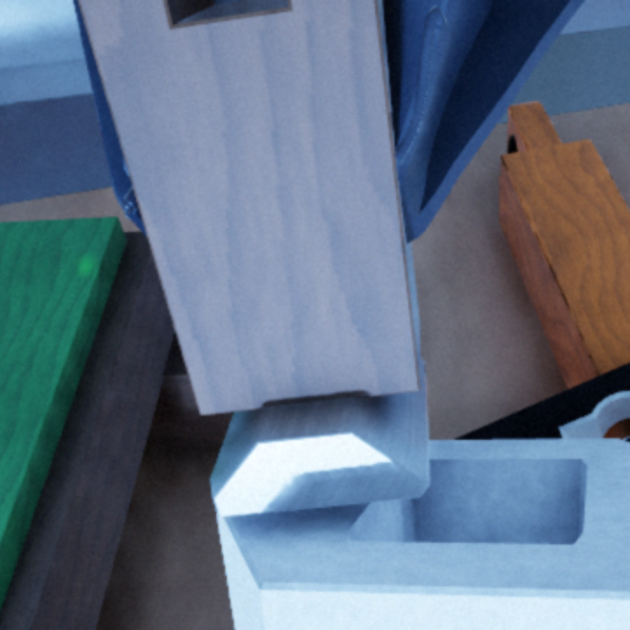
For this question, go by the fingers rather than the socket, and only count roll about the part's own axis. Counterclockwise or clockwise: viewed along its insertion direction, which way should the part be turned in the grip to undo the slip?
It should be turned clockwise in the grip.
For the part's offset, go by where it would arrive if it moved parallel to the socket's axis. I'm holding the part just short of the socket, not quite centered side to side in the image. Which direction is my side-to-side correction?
Rightward.
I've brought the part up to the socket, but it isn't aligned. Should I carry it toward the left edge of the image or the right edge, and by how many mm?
The right edge, 19.0 mm
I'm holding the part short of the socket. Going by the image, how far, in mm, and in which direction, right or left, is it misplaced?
19.0 mm, left
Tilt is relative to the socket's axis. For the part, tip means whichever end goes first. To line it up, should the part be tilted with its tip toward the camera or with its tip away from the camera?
Tilt it 14° with its tip toward the camera.
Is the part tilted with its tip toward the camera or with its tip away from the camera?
It's tilted 14° with its tip away from the camera.
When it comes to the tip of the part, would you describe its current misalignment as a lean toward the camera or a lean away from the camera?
Away
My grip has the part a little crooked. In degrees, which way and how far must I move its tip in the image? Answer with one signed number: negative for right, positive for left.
4°
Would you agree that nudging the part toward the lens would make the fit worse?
No
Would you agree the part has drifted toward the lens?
No
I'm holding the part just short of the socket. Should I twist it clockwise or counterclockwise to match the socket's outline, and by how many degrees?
Clockwise, 10 degrees.
